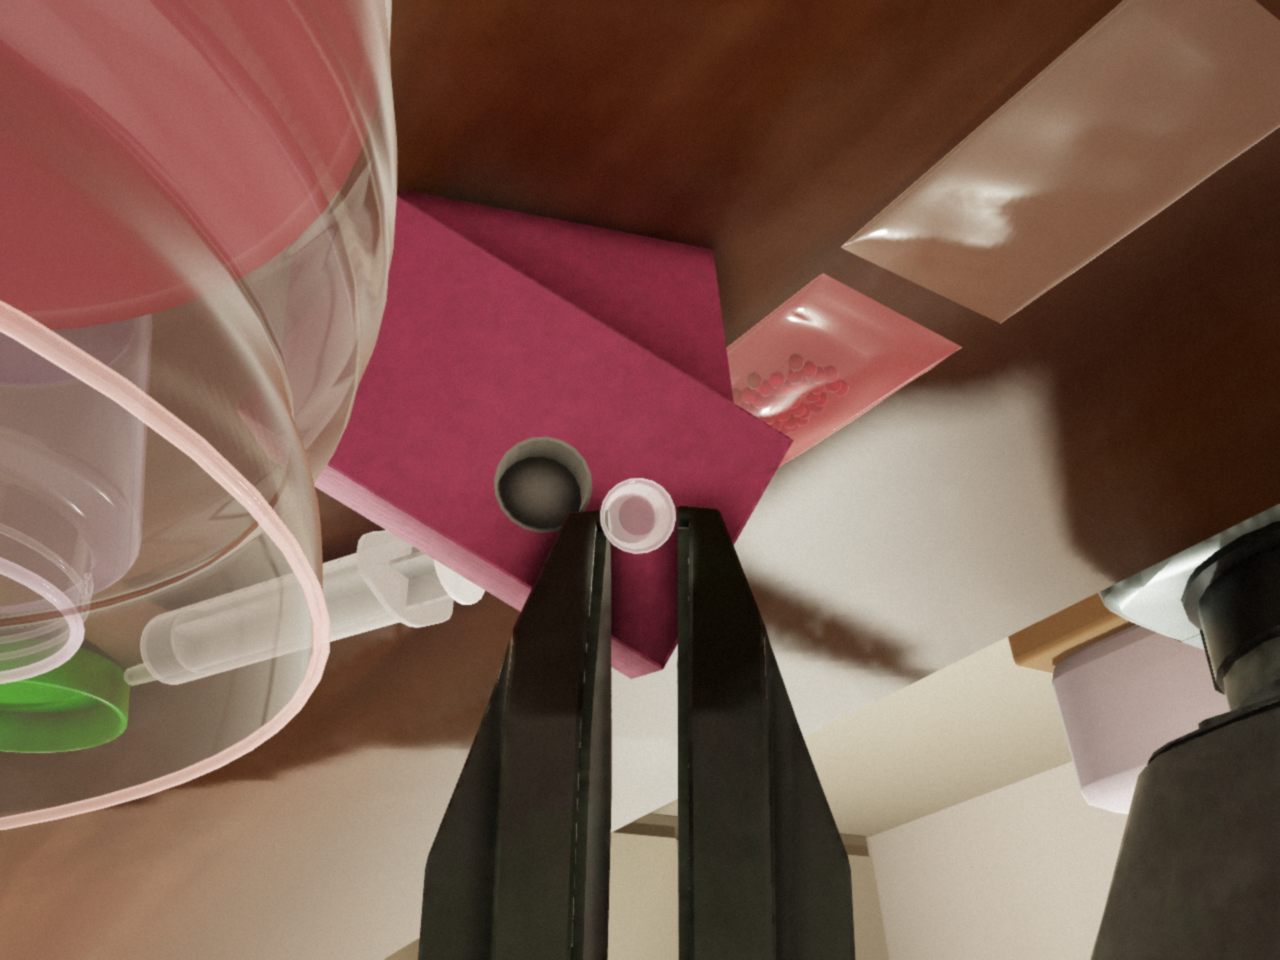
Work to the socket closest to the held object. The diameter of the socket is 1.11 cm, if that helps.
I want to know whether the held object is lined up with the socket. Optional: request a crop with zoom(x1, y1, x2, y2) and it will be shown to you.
zoom(450, 340, 860, 750)
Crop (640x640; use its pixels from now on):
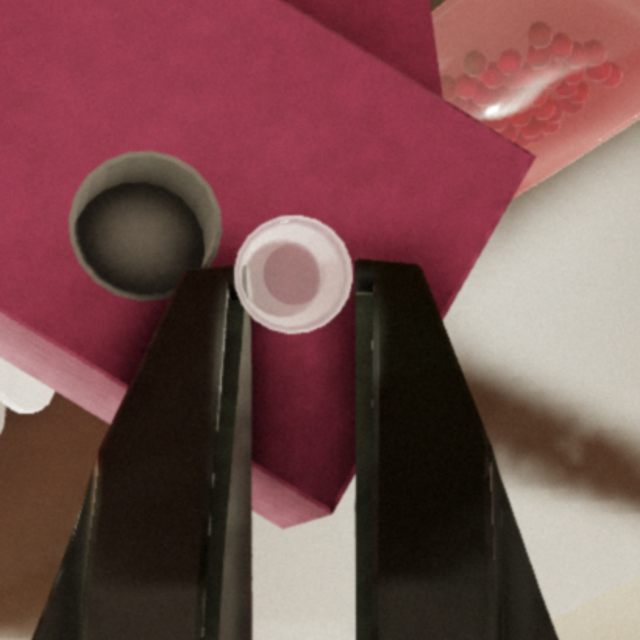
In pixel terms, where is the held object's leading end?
[281, 278]
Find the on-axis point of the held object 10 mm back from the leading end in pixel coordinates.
[290, 275]
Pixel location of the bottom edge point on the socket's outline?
[144, 295]
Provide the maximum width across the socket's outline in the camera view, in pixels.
143
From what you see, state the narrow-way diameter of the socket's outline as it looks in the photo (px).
137
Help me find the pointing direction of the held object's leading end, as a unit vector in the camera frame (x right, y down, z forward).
[-0.07, 0.06, 1.00]
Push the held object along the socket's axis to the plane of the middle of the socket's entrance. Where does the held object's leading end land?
[278, 282]
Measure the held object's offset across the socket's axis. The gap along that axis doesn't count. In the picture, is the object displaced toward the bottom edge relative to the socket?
Yes
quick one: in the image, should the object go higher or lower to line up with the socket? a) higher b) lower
a
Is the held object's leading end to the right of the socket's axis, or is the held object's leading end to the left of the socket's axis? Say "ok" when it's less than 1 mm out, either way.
right
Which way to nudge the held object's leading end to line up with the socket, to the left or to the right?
left
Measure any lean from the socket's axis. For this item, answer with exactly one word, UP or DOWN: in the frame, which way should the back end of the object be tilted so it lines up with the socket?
UP
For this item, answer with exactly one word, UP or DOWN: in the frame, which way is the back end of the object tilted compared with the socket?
DOWN
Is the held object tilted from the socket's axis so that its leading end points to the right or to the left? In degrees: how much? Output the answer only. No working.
5 degrees right
